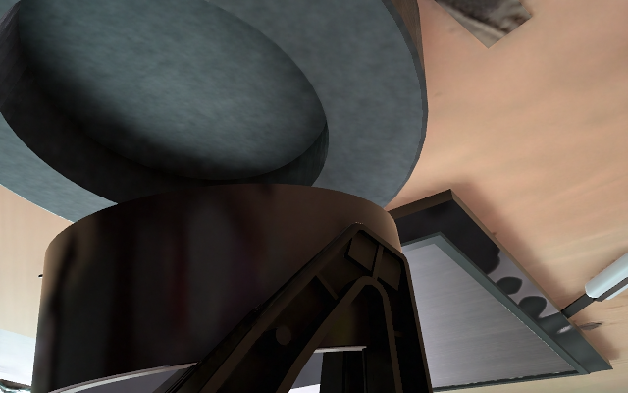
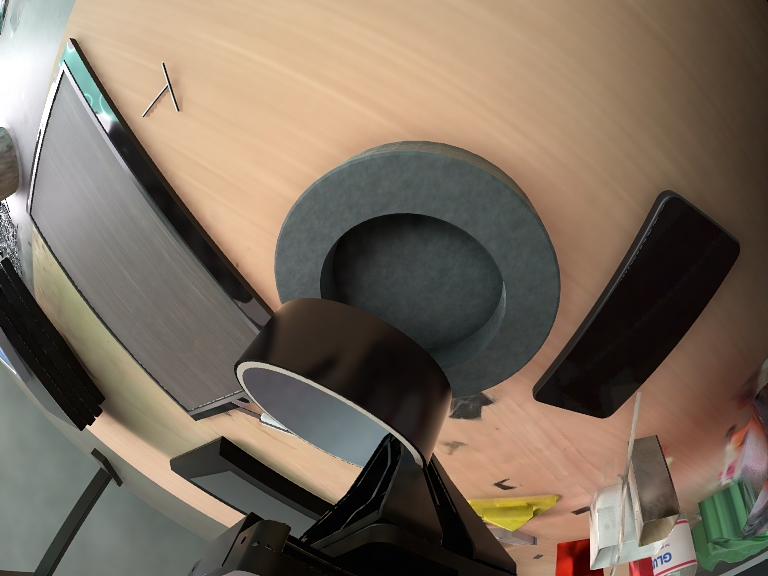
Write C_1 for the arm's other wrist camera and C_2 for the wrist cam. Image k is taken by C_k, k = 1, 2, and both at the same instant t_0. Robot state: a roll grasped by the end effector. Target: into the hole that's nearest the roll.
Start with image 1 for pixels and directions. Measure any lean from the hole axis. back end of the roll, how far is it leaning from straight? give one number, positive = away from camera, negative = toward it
+5.9°
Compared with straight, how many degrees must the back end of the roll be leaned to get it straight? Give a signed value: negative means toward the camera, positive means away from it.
-5.9°
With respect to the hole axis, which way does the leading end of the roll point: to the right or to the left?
Left
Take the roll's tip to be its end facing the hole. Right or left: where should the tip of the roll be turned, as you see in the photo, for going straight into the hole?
right
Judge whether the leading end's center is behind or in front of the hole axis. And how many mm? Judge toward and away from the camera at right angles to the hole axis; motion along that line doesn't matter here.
Behind, 10 mm
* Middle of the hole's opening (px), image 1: (166, 133)
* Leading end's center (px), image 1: (232, 260)
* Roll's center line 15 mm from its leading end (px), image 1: (236, 319)
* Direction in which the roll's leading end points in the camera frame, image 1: [-0.14, -0.89, 0.43]
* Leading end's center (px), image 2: (356, 370)
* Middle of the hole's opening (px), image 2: (409, 303)
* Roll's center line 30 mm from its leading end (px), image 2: (323, 428)
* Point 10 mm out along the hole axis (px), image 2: (406, 317)
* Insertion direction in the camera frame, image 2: [0.22, -0.53, 0.82]
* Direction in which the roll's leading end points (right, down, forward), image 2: [0.39, -0.66, 0.65]
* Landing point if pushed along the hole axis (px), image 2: (371, 331)
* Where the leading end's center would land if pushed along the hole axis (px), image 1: (248, 177)
